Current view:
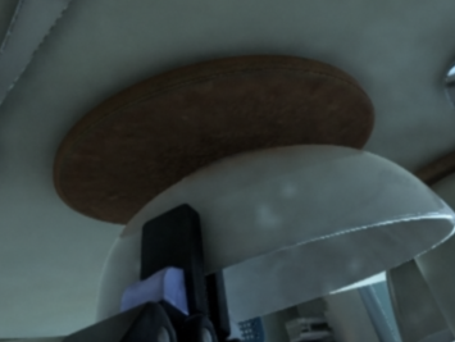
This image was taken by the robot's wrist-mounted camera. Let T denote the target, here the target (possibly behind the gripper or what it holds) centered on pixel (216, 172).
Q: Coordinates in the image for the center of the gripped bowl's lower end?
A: [238, 187]
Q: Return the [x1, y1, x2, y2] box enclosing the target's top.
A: [53, 70, 375, 227]
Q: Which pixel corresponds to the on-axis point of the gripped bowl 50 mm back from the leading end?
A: [270, 278]
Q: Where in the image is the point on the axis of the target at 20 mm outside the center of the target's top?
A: [225, 205]
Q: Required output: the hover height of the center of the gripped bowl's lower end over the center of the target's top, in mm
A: 8.6 mm
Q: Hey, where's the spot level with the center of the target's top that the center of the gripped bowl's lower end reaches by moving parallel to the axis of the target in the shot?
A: [234, 173]
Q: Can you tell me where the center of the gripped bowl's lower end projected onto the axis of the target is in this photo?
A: [220, 185]
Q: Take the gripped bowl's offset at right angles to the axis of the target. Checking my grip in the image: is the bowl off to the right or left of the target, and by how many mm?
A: Right, 9.9 mm
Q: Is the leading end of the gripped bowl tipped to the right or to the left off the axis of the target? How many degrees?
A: Left, 4°
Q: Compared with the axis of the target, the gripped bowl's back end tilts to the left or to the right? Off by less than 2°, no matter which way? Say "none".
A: Right
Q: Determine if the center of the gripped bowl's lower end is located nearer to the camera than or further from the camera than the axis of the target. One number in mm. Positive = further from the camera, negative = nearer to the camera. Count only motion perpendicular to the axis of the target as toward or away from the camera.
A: 8.8
